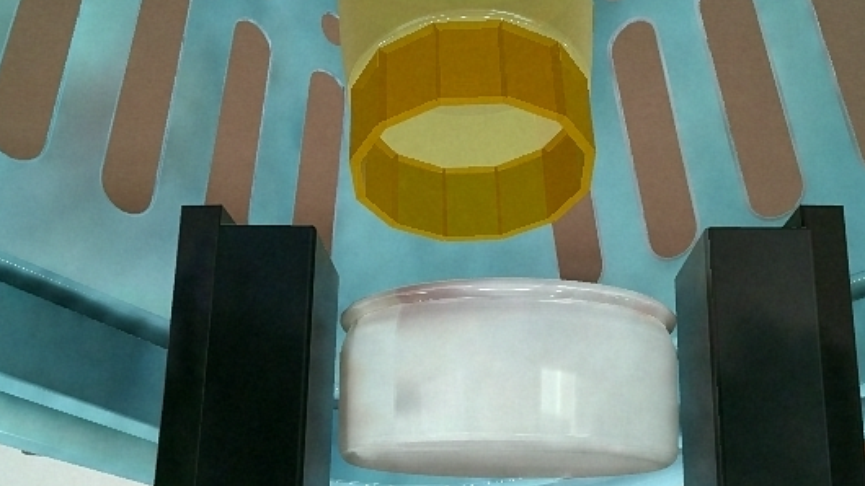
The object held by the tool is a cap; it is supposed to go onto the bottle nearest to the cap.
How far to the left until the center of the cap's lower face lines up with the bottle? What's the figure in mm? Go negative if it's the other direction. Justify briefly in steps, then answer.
Leading end at (506, 320), bottle at (472, 176)
Gap along the axis ≈ 24.3 mm
Pushed straight on, it lands at (496, 155)
Its miss has a component of 24.8 px to the right
Scale that way ≈ 7.58 px/mm
Offset = 24.8 / 7.58 = 3.3 mm
Answer: 3.3

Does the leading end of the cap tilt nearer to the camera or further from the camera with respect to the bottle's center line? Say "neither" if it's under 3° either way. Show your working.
If it were straight, the cap would be seen about 62° from end-on
It's seen about 77° from end-on
Its rear end leans 77 - 62 = 15° further from the camera, so its leading end points nearer to the camera
Answer: Nearer

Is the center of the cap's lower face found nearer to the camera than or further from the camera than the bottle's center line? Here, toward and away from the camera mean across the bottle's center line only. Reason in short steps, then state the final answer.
Leading end at (506, 320), bottle at (472, 176)
Gap along the axis ≈ 24.3 mm
Pushed straight on, it lands at (496, 155)
Its miss has a component of 19.7 px nearer to the camera
Scale that way ≈ 4.53 px/mm
Offset = 19.7 / 4.53 = 4.3 mm
Answer: Nearer

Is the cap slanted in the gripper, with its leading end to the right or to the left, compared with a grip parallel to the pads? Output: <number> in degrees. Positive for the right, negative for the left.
0

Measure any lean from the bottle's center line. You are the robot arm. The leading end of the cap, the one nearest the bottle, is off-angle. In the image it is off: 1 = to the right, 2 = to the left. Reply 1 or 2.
1
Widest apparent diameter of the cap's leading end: 335 px
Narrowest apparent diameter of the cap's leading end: 77 px
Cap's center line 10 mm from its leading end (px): (506, 405)
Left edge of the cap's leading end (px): (342, 320)
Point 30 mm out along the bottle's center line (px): (482, 381)
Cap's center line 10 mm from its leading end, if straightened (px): (511, 398)
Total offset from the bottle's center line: 5.4 mm
